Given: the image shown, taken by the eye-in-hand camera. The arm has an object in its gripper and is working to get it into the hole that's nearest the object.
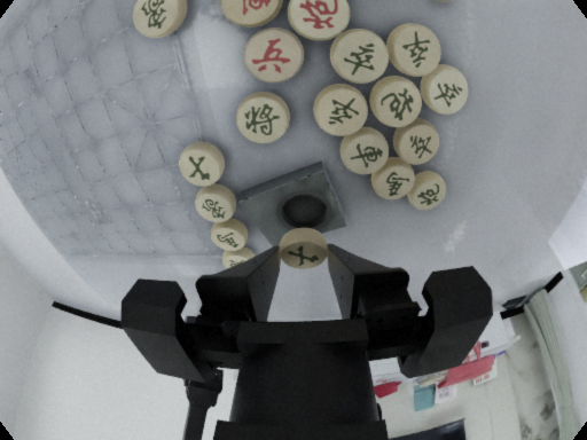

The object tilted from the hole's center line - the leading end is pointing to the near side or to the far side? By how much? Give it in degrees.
near side, 1°

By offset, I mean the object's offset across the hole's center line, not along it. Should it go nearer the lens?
Yes

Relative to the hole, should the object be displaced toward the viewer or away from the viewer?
Toward the viewer

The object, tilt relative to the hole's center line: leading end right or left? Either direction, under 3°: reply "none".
none
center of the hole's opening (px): [304, 212]
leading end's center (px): [303, 242]
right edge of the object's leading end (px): [326, 242]
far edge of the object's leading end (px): [303, 256]
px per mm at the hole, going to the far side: 0.9
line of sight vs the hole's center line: 42°
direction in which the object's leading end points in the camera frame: [0.02, -0.70, 0.72]
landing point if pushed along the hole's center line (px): [303, 217]
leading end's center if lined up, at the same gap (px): [304, 238]
